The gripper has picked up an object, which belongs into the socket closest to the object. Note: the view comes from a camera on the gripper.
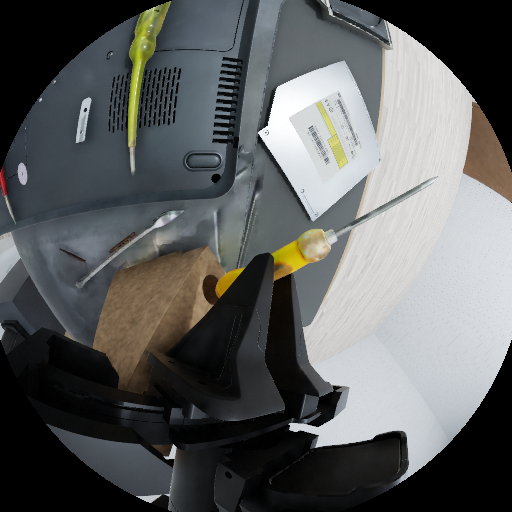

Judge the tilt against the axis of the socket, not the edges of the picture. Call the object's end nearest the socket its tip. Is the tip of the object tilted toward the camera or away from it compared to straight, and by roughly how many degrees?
Away from the camera, 7.3°

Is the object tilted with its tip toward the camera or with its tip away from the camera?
It's tilted 7.3° with its tip away from the camera.

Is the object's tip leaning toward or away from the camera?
It's leaning away from the camera.

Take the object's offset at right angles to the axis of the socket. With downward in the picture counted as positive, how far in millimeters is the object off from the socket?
+3 mm

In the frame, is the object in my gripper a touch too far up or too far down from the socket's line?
down

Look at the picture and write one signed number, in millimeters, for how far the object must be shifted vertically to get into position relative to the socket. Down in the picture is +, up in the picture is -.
-3 mm

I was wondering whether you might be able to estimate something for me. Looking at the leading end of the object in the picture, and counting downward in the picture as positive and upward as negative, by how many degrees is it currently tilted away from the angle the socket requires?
+12.8°

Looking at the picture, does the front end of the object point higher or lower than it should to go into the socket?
lower

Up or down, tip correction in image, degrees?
Up 12.8°
